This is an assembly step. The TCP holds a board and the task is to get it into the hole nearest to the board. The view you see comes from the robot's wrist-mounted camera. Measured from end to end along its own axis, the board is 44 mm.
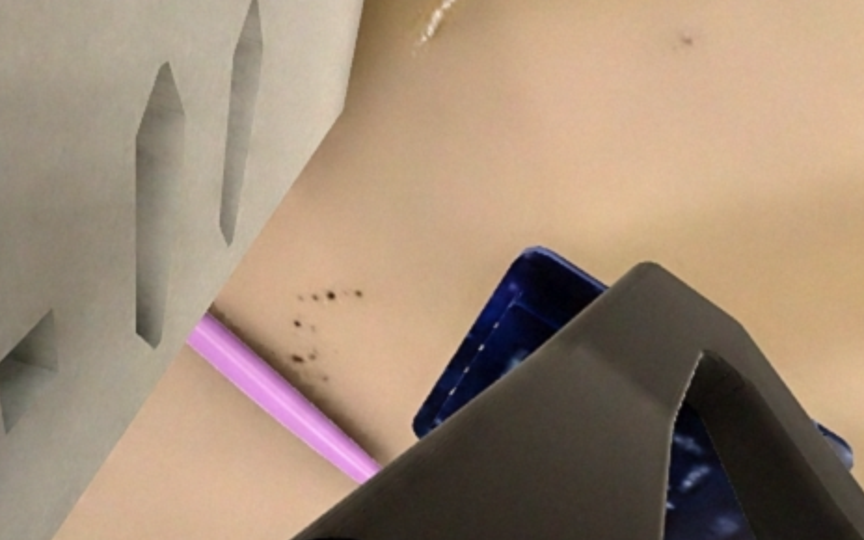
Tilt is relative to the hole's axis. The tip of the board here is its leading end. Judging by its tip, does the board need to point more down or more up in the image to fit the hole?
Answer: down
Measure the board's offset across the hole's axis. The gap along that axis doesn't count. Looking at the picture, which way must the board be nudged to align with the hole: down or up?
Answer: Up
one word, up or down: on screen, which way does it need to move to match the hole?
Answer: up
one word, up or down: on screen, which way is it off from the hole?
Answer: down
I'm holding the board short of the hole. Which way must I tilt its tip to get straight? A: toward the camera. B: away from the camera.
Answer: A
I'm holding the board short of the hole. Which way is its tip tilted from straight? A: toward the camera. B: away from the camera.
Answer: B
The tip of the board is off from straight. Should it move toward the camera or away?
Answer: toward
